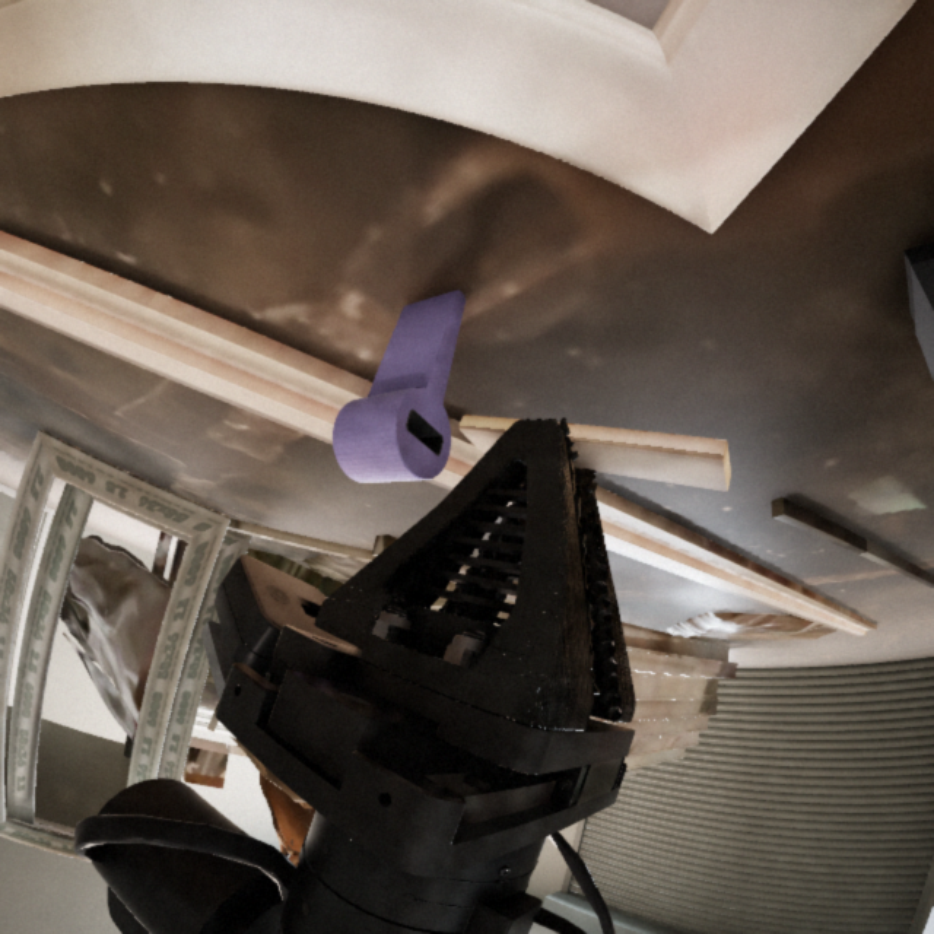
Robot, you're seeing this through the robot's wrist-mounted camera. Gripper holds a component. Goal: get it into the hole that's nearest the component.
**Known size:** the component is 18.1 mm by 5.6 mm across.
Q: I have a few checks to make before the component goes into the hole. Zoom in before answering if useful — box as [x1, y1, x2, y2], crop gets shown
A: [350, 240, 730, 620]
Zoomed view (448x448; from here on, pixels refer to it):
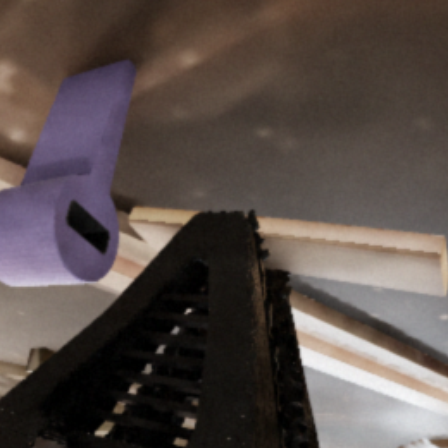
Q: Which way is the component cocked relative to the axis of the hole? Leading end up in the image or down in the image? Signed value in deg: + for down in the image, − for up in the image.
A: -9
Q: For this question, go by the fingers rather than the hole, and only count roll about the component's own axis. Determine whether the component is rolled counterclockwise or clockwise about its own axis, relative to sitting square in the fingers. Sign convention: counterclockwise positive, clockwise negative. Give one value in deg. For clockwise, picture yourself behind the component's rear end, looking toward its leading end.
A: 0
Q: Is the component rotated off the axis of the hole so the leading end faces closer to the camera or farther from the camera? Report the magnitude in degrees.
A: Farther, 10°
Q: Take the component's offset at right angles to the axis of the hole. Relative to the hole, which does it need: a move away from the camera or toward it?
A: away
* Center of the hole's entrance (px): [89, 228]
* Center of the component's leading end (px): [147, 230]
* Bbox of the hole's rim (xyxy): [66, 199, 109, 254]
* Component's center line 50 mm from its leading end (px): [315, 250]
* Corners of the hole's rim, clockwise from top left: [73, 199], [109, 232], [104, 254], [66, 222]
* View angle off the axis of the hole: 54°
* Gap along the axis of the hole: 22 mm
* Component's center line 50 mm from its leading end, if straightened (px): [324, 213]
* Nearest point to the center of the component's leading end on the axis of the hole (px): [150, 220]
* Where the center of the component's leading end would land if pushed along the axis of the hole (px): [86, 237]
